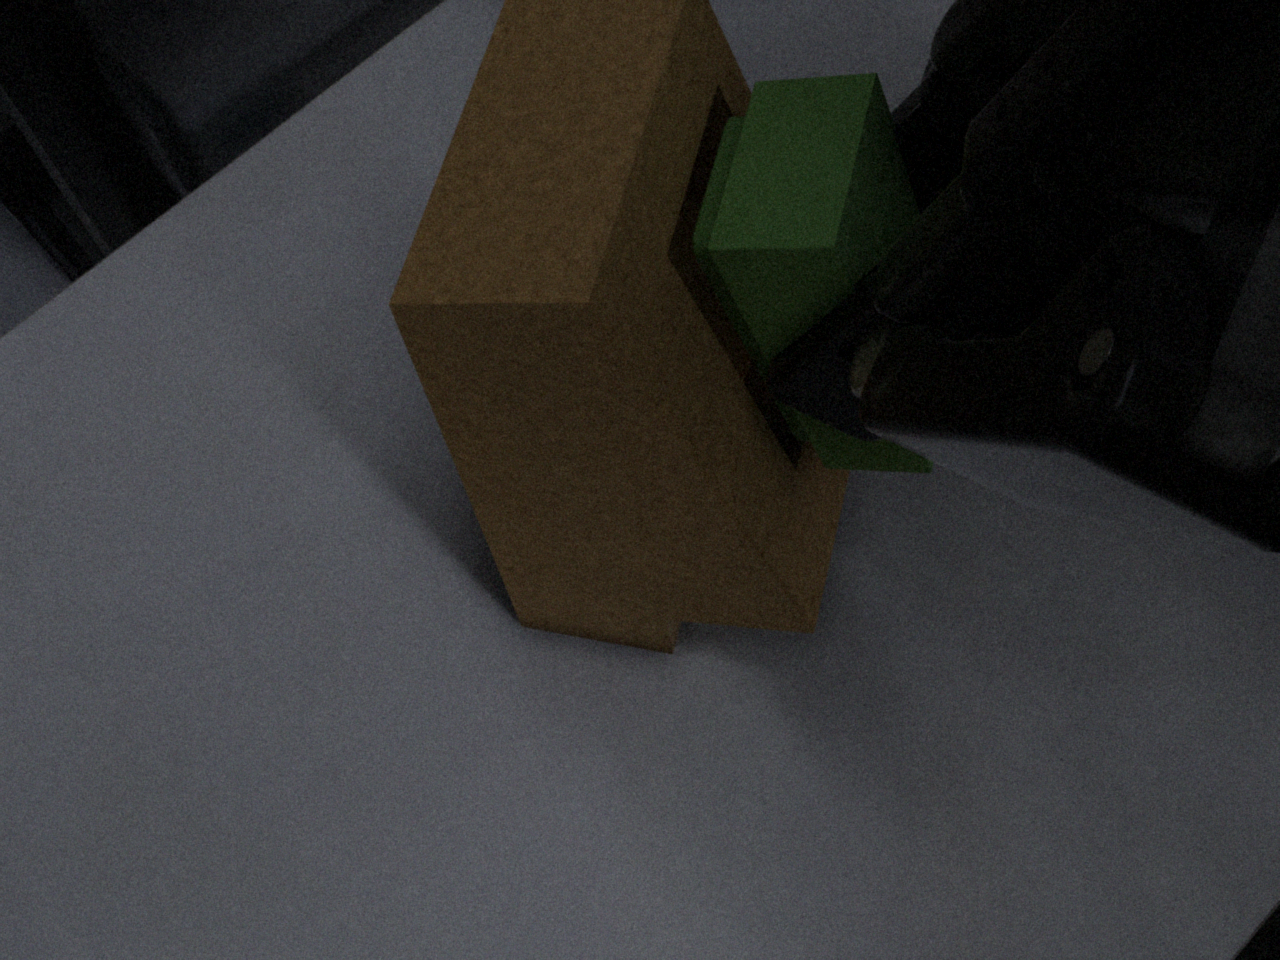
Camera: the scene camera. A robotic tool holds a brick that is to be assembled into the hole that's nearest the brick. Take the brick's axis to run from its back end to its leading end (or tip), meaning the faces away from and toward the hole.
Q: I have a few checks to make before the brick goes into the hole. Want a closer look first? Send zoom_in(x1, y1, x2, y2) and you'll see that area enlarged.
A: zoom_in(420, 0, 1060, 640)
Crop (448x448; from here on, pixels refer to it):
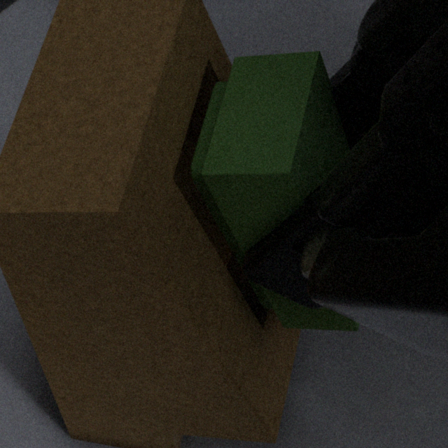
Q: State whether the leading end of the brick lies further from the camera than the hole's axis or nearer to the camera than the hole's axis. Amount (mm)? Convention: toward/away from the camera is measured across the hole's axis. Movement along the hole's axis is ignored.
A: Nearer, 1.9 mm
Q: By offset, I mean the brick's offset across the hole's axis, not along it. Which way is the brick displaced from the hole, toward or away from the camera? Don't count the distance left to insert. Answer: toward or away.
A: toward
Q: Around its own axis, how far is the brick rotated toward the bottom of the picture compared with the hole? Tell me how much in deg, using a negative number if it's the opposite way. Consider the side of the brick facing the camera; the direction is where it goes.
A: 0
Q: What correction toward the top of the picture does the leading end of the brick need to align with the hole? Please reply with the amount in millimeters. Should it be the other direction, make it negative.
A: -0.3
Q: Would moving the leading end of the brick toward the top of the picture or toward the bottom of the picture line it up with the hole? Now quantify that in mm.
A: Down, 0.3 mm
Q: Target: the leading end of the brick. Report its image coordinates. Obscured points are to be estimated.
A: (242, 202)
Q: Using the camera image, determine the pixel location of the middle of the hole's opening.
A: (237, 204)
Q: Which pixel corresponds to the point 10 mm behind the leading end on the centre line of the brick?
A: (282, 202)
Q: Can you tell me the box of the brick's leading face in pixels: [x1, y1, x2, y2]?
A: [187, 75, 285, 313]
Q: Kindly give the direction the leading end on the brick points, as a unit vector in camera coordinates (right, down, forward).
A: [-0.90, -0.05, 0.44]
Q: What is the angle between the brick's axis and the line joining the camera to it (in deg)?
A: 69°
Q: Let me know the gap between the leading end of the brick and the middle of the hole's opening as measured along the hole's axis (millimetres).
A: 1.9 mm
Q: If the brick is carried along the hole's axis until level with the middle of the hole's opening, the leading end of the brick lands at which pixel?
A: (234, 202)
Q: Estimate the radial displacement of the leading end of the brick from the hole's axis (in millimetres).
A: 1.9 mm
